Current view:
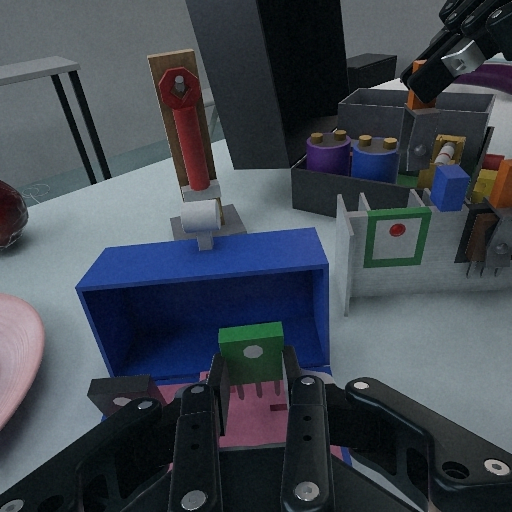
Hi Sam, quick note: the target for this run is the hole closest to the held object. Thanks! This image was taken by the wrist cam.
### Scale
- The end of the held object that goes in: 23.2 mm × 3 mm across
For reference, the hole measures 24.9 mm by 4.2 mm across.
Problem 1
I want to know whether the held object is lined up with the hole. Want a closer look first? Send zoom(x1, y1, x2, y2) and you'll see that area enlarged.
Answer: zoom(180, 290, 370, 480)
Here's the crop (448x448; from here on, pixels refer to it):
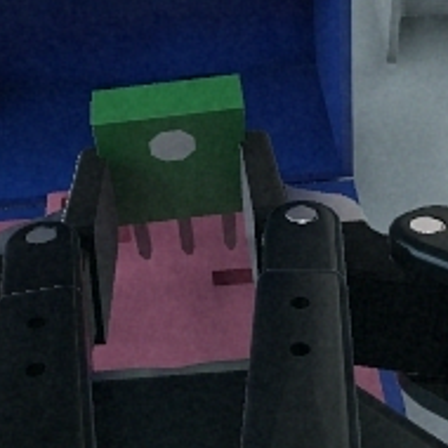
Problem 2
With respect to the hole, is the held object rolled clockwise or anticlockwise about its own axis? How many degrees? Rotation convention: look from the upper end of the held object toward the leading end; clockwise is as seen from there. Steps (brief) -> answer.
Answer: Across its leading end, its midline runs from (143, 258) to (235, 247)
Matched to the hole, that would run from (143, 256) to (235, 249)
So it's rolled about 3° anticlockwise
Answer: Anticlockwise, 3°
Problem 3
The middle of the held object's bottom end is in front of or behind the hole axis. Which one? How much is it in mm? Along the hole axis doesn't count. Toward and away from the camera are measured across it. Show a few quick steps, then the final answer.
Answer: Leading end at (189, 253), hole at (264, 274)
Gap along the axis ≈ 8.0 mm
Pushed straight in, it lands at (192, 271)
Its miss has a component of 11.0 px away from the viewer
Scale that way ≈ 3.89 px/mm
Offset = 11.0 / 3.89 = 2.8 mm
Answer: Behind, 2.8 mm
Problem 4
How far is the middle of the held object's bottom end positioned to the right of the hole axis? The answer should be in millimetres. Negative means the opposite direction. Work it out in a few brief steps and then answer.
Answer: Leading end at (189, 253), hole at (264, 274)
Gap along the axis ≈ 8.0 mm
Pushed straight in, it lands at (192, 271)
Its miss has a component of 71.1 px to the left
Scale that way ≈ 4.17 px/mm
Offset = 71.1 / 4.17 = 17.1 mm
Answer: -17.1
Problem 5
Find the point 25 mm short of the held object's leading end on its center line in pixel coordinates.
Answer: (179, 188)
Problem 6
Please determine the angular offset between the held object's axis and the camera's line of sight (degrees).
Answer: 32°
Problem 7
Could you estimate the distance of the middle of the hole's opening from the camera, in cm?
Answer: 22.4 cm
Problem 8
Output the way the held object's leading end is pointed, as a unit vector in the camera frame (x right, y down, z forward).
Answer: [0.09, 0.80, 0.60]
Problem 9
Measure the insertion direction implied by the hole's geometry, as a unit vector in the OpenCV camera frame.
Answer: [0.10, 0.79, 0.60]
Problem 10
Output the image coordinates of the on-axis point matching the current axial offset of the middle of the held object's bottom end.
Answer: (262, 255)
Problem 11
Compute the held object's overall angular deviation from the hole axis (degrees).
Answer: 1°
